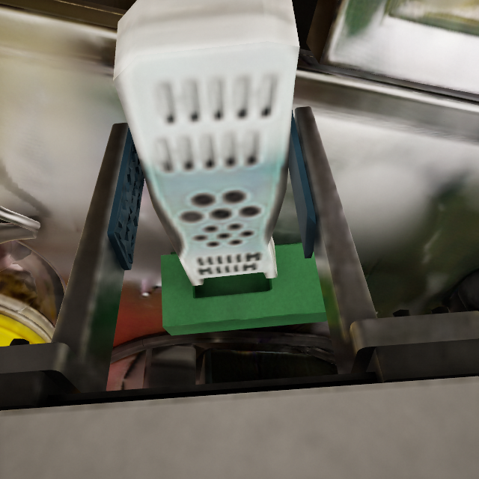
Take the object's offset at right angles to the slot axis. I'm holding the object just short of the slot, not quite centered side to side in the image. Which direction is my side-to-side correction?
Leftward.
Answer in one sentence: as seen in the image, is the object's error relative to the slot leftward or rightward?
Its error is rightward.
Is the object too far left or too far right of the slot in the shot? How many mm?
Right, 1.8 mm
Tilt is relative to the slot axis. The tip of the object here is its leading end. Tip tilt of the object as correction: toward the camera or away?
As correction, the tip should be tilted 4.9° away from the camera.
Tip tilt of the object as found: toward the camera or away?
As found, the tip is tilted 4.9° toward the camera.
